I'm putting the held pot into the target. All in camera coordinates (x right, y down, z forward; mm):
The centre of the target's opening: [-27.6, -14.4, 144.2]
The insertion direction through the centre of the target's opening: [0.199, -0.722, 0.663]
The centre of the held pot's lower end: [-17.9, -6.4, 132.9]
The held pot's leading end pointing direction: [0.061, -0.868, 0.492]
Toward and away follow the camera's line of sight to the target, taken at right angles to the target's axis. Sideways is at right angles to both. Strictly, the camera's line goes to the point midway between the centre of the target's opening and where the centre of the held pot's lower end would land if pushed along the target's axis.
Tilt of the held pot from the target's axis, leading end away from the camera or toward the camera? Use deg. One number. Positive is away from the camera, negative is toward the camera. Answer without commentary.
-8.9
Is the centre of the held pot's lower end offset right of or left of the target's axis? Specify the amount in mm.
right, 9.9 mm
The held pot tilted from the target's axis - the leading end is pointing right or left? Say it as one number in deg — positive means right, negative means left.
-12.3
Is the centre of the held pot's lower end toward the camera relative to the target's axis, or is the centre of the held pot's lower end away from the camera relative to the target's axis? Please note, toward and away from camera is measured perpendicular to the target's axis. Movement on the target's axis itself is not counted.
toward
